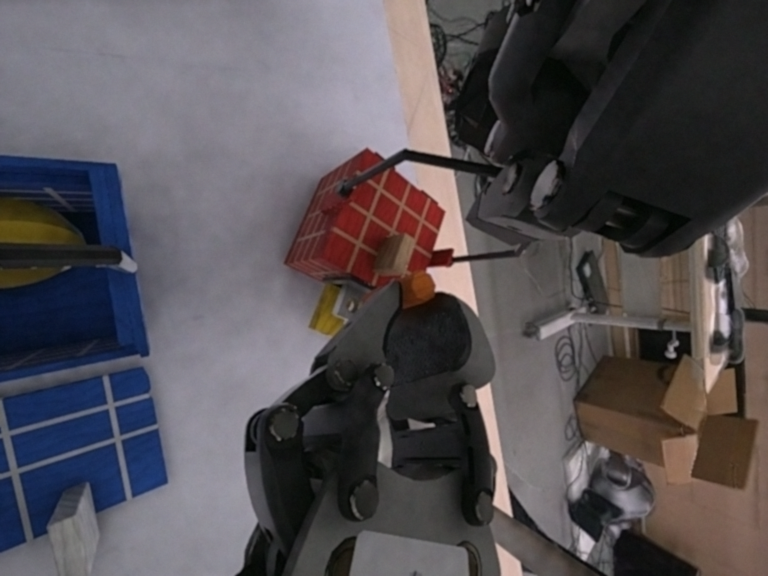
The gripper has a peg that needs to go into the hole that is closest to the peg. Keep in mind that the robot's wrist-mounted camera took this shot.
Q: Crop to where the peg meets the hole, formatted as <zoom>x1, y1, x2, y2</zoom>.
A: <zoom>300, 250, 400, 350</zoom>
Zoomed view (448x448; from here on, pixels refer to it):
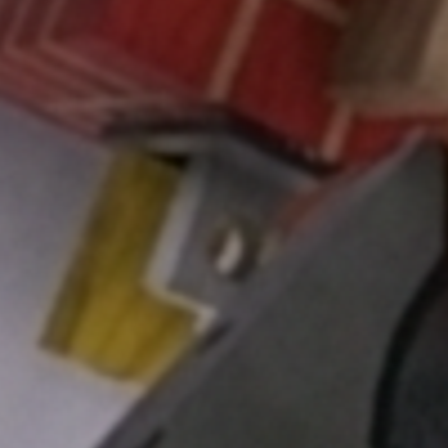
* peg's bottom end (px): [270, 261]
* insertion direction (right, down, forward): [-0.58, -0.01, 0.82]
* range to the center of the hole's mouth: 19.1 cm
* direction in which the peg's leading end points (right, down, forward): [-0.52, 0.22, 0.83]
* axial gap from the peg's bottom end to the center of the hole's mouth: 11.2 mm
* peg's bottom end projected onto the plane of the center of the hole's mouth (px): [227, 256]

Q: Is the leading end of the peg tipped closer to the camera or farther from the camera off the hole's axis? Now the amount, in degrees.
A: Hard to tell from this view: probably between 22 deg closer and 25 deg farther. I'd look again from closer, or from another side.

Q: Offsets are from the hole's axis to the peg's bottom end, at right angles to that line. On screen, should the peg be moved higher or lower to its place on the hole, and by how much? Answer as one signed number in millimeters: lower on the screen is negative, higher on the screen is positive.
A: +1.0 mm

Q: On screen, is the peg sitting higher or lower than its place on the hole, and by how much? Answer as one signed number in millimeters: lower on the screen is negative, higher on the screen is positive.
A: -1.0 mm

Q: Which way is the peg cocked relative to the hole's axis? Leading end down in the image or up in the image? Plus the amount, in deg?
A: Hard to tell from this view: somewhere between 14 deg up and 33 deg down. A closer look or another angle would help.

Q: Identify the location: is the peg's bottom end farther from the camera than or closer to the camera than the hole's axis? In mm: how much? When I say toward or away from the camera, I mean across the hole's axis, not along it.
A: closer, 1.4 mm
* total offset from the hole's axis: 1.8 mm
